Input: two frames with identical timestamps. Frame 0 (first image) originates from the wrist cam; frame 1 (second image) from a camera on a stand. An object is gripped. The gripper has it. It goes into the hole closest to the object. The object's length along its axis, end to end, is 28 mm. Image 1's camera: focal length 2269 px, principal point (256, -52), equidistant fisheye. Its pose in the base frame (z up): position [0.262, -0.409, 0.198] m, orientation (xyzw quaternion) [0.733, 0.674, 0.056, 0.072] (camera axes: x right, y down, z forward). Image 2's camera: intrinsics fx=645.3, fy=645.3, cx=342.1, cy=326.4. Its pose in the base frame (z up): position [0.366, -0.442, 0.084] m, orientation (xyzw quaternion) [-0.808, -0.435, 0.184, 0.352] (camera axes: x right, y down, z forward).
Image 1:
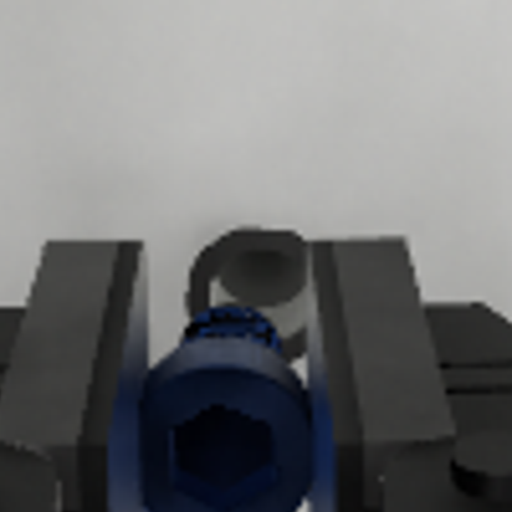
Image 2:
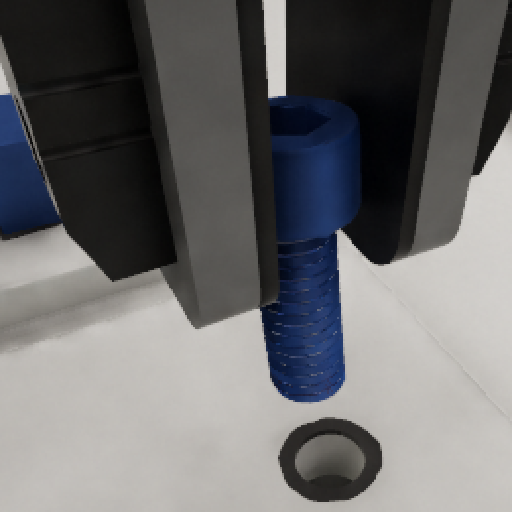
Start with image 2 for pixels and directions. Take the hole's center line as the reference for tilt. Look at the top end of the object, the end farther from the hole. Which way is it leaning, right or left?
Left
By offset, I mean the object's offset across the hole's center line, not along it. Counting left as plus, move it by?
-2.4 mm
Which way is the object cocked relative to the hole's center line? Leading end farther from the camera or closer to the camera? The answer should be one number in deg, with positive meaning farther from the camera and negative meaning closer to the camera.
-5.9
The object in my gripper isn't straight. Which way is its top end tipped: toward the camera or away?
Away from the camera.
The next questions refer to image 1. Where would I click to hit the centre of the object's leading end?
(230, 352)
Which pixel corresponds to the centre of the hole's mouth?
(261, 298)
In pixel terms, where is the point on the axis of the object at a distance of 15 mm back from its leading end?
(227, 405)
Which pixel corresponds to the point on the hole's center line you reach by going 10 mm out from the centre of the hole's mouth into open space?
(260, 339)
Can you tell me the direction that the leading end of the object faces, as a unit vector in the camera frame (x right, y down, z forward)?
[0.00, -0.07, 1.00]
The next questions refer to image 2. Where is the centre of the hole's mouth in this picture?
(330, 458)
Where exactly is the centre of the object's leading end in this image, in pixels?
(307, 377)
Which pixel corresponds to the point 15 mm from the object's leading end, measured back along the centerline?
(297, 258)
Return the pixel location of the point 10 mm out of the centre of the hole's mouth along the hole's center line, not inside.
(330, 407)
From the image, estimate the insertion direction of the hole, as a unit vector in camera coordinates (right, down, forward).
[-0.01, 0.73, 0.68]
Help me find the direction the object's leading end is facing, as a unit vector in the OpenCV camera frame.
[0.03, 0.79, 0.61]
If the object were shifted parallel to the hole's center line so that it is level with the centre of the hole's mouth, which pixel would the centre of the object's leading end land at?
(311, 460)
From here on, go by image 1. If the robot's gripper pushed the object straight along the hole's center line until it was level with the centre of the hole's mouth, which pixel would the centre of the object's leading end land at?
(234, 288)
